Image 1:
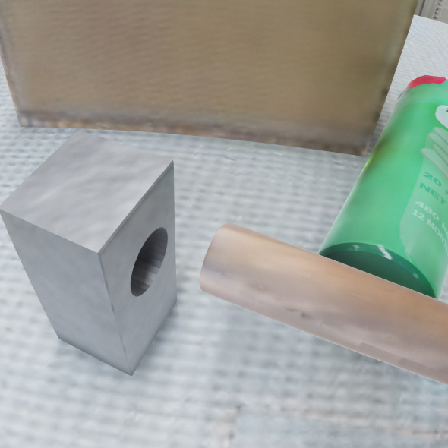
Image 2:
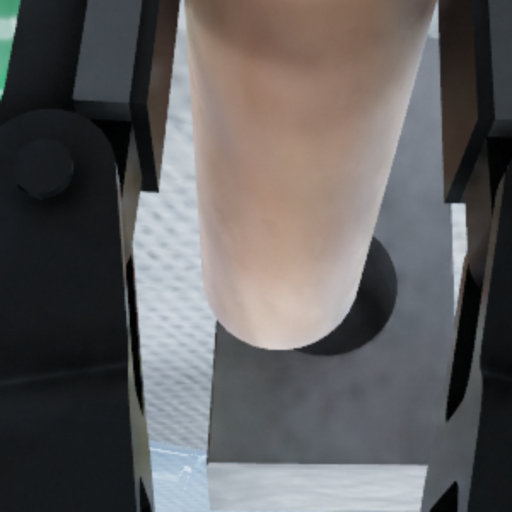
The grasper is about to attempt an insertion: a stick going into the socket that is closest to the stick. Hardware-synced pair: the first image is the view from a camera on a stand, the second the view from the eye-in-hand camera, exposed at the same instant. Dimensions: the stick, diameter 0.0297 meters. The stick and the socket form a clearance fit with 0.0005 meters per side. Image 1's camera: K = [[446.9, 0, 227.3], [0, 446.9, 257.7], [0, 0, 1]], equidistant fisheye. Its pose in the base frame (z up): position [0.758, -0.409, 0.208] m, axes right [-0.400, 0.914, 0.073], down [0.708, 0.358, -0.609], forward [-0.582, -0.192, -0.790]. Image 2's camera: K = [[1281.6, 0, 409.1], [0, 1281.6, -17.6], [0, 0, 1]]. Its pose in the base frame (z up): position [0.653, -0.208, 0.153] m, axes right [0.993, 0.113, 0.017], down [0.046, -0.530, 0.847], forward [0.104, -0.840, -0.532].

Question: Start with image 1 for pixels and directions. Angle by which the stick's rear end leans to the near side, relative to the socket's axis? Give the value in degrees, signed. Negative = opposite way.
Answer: 1

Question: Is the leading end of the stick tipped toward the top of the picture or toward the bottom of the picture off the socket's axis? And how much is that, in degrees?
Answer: 1 deg down

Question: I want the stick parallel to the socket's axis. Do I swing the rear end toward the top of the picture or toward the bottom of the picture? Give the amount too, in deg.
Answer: 1 deg down

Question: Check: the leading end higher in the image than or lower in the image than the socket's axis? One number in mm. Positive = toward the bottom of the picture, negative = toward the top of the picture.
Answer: -11.9

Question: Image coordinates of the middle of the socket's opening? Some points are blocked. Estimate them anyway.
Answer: (149, 262)

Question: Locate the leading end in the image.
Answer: (214, 256)

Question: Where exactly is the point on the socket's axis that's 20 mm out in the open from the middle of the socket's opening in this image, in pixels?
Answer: (193, 280)

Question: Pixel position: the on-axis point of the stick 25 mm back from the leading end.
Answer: (272, 278)

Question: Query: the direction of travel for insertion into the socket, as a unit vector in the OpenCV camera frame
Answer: [-0.91, -0.36, 0.19]

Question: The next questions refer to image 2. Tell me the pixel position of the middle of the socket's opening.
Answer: (325, 284)

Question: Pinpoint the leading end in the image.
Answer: (280, 276)

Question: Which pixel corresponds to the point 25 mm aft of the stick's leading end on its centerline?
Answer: (285, 232)

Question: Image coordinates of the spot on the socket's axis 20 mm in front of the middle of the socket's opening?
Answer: (331, 251)

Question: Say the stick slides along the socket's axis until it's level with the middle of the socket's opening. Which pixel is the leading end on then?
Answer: (277, 315)

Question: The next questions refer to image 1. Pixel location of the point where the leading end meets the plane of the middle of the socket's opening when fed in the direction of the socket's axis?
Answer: (160, 235)
